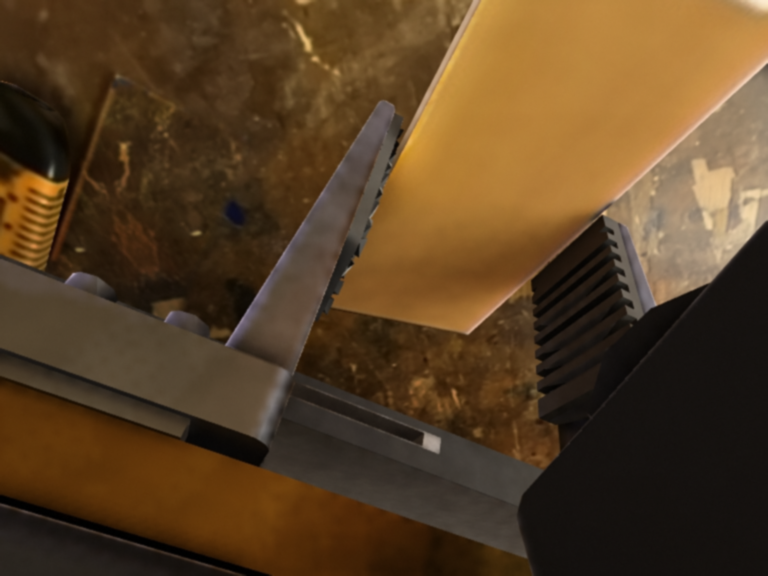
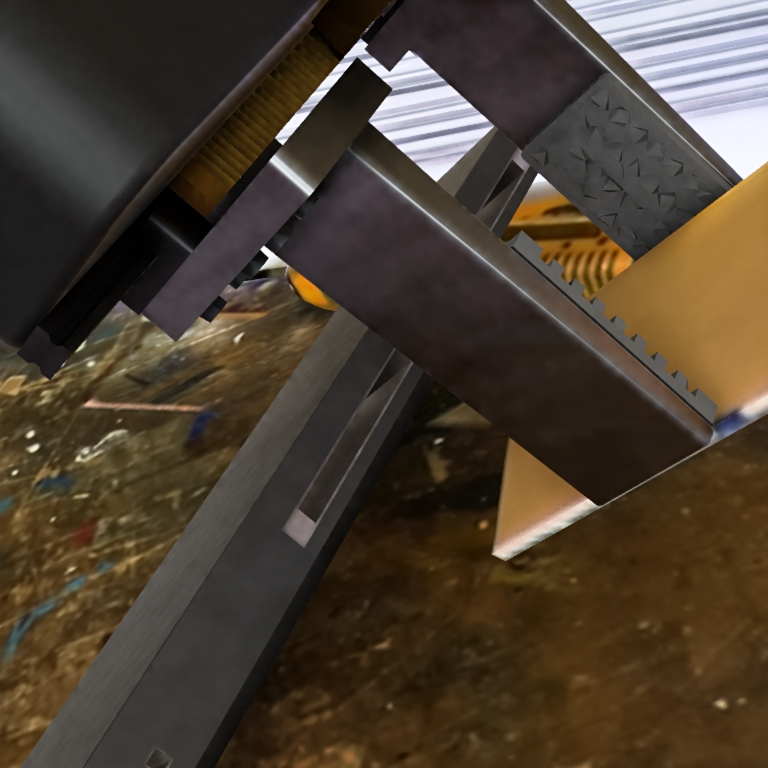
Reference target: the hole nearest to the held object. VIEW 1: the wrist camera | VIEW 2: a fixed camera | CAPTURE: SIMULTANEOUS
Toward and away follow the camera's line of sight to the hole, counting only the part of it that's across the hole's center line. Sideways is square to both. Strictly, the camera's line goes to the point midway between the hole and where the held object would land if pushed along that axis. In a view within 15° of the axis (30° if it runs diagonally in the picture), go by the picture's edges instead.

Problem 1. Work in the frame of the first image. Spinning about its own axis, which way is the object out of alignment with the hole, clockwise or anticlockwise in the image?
It's out anticlockwise.
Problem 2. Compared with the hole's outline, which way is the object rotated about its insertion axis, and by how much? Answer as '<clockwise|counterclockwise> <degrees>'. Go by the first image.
counterclockwise 15.4
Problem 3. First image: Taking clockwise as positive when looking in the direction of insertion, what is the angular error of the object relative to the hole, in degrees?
-15.4°
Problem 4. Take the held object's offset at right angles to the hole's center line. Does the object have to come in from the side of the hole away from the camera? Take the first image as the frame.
Yes
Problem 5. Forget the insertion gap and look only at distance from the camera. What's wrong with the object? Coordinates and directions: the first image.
Too far from the camera.
